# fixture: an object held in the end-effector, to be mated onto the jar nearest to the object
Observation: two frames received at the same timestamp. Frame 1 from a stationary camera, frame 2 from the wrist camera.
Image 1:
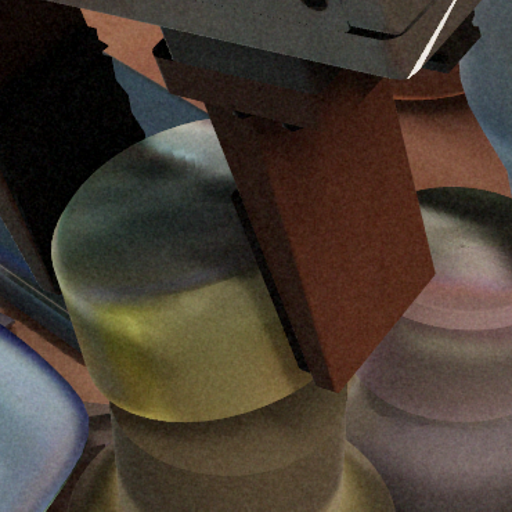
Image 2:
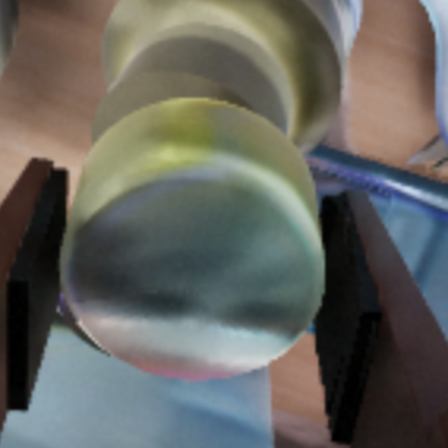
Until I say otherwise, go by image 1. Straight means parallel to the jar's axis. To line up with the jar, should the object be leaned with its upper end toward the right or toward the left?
Its upper end should be leaned toward the right.

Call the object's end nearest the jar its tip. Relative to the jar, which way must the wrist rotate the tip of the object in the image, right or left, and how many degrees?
Left, 14 degrees

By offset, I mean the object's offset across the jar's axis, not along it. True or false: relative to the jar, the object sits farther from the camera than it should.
True

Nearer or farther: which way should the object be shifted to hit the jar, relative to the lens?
Nearer

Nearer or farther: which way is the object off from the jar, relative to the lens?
Farther

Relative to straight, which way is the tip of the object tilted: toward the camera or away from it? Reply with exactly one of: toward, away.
toward
